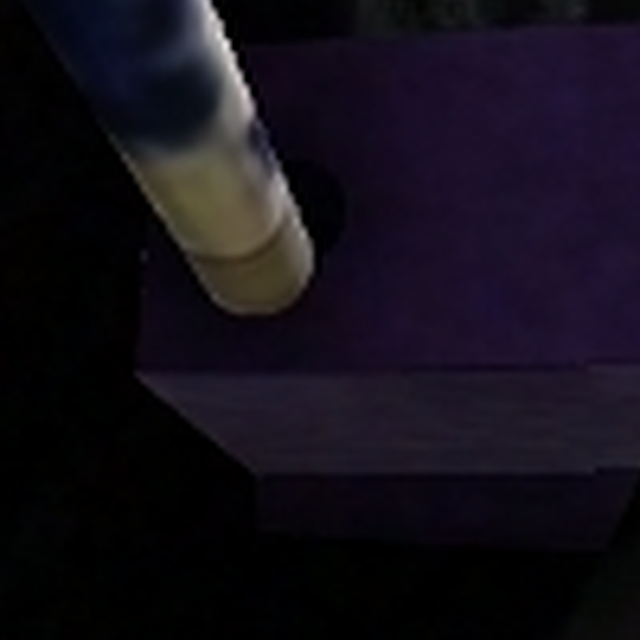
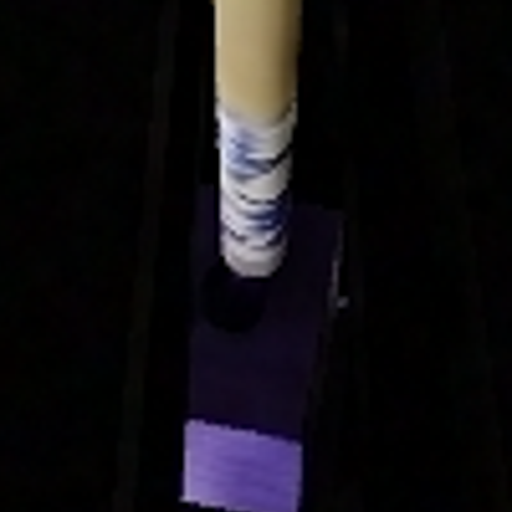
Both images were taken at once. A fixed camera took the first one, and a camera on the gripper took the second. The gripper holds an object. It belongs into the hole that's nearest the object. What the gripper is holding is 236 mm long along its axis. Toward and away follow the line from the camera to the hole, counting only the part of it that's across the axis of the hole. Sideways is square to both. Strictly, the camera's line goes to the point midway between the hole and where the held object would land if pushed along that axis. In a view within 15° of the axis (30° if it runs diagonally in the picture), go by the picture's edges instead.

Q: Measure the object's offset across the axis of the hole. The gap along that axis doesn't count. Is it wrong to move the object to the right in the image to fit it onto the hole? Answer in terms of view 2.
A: Yes
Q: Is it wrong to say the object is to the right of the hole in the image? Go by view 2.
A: No
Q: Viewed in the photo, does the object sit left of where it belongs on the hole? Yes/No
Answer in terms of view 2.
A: No
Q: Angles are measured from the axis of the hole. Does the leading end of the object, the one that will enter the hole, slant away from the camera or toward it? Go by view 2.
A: away
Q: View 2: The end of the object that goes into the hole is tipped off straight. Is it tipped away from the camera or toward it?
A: away
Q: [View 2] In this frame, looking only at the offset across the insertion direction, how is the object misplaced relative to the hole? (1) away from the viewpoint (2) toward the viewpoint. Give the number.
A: 1
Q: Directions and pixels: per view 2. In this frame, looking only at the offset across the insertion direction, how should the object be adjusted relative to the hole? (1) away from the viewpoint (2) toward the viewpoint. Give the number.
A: 2
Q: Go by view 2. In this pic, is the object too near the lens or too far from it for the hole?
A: Too far
